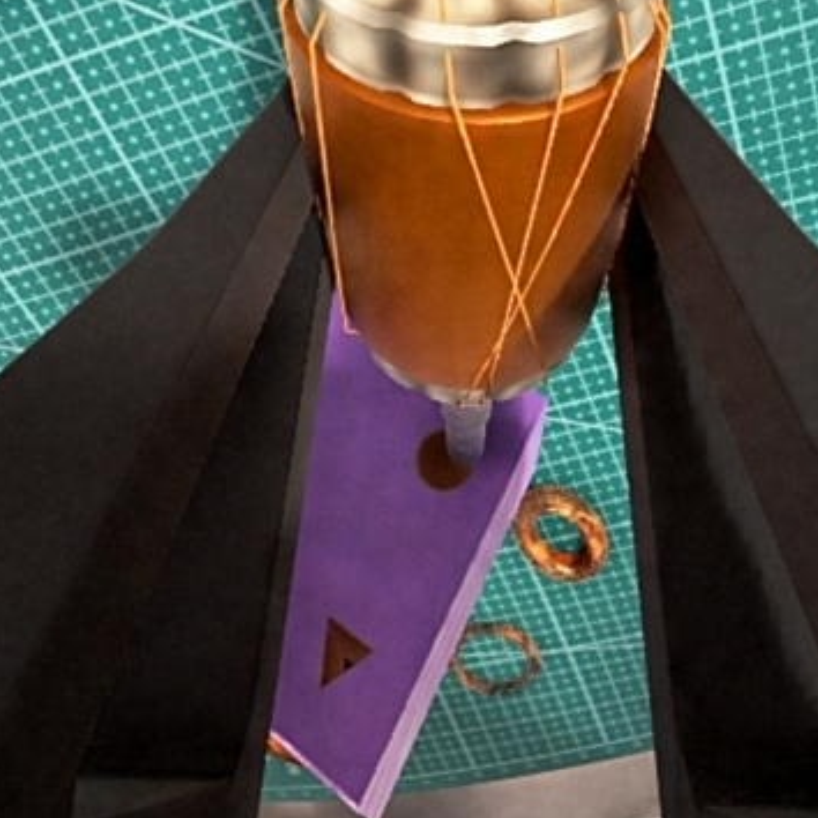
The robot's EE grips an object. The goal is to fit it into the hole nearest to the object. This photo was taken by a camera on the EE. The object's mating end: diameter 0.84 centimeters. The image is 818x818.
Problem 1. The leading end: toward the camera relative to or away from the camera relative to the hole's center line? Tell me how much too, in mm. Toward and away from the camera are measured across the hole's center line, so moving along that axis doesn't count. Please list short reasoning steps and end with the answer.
Leading end at [465, 447], hole at [444, 459]
Gap along the axis ≈ 0.6 mm
Pushed straight in, it lands at [465, 448]
Its miss has a component of 10.8 px away from the camera
Scale that way ≈ 6.19 px/mm
Offset = 10.8 / 6.19 = 1.7 mm
Answer: Away, 1.7 mm
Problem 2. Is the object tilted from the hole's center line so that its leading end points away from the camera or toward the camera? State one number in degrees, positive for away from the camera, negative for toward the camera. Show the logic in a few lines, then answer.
Leading end at [465, 447]
50 mm back along its center line: [469, 299]
If it were straight, that would be at [470, 292]
The difference has a component of 7.0 px toward the camera
At about 6.94 px/mm, that's 7.0 / 6.94 = 1.0 mm
Its rear end leans asin(1.0 / 50) = 1° that way, so its leading end points away from the camera
Answer: 1
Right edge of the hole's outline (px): [470, 459]
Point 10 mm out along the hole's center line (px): [444, 435]
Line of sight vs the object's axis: 20°
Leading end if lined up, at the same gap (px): [444, 458]
